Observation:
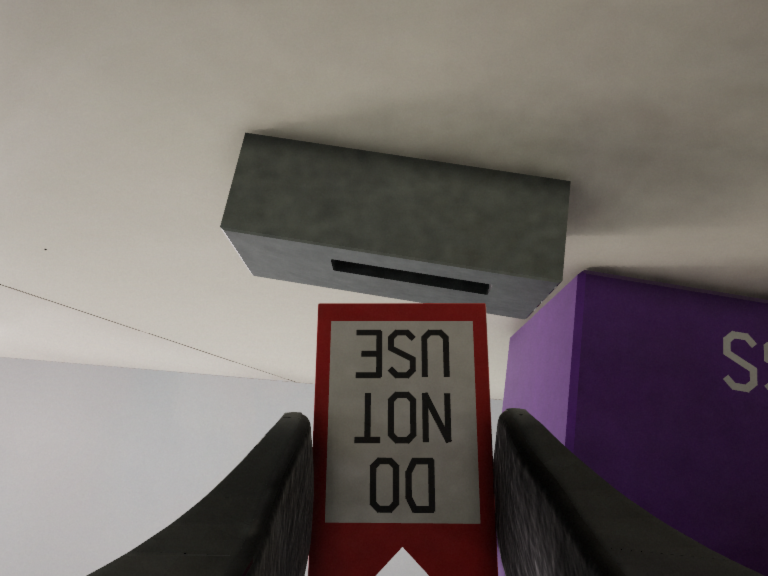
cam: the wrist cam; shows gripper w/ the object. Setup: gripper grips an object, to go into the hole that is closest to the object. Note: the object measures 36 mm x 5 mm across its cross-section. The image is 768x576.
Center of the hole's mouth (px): [410, 277]
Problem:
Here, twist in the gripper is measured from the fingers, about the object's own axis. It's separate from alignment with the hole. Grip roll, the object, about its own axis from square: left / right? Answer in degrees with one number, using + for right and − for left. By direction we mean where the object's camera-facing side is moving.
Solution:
-1.5
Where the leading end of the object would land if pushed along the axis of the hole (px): [409, 256]
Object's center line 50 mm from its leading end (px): [402, 555]
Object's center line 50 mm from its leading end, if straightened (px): [361, 551]
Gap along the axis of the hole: 0.0115 m
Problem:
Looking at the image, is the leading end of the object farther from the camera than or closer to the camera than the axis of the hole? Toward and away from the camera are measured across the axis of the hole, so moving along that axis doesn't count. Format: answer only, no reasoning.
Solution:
Closer
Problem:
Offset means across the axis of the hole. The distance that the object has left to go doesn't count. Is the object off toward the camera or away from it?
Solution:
toward
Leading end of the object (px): [401, 305]
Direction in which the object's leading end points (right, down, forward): [0.01, -0.96, 0.28]
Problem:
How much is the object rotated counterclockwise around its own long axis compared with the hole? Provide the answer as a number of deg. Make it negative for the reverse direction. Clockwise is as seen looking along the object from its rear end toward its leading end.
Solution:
1.5
